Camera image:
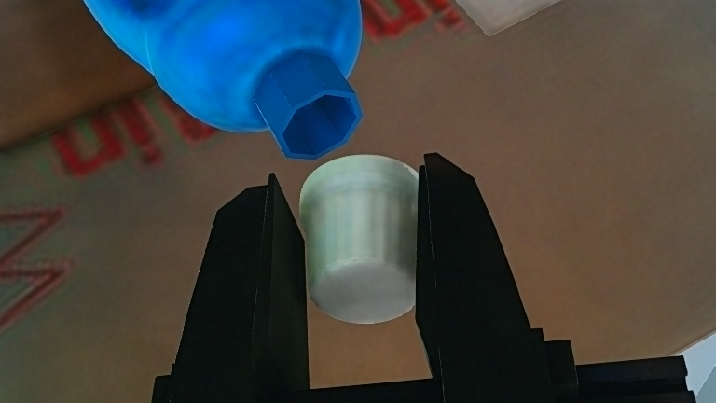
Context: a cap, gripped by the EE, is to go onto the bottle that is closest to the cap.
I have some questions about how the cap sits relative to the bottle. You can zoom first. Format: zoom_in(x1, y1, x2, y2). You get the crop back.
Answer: zoom_in(210, 0, 510, 300)
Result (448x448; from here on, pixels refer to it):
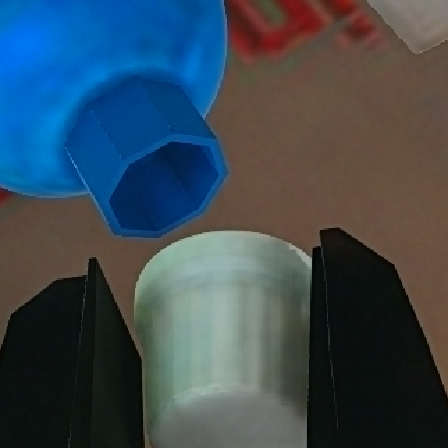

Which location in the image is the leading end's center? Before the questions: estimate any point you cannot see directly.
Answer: (231, 293)

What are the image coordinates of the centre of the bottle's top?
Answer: (165, 187)

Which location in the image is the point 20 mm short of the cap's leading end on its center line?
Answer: (231, 414)

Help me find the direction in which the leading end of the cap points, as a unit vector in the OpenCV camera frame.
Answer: [0.01, -0.75, 0.66]

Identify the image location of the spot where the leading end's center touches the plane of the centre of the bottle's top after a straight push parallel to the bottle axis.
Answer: (164, 188)

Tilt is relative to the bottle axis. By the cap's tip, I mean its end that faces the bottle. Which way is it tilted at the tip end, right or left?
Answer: right

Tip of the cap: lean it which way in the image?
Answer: Left

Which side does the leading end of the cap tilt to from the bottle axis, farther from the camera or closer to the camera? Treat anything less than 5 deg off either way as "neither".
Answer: farther

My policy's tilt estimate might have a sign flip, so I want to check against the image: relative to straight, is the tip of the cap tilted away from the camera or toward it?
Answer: The tip is tilted away from the camera.

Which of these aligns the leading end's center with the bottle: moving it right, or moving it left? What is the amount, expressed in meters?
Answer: right, 0.0002 m
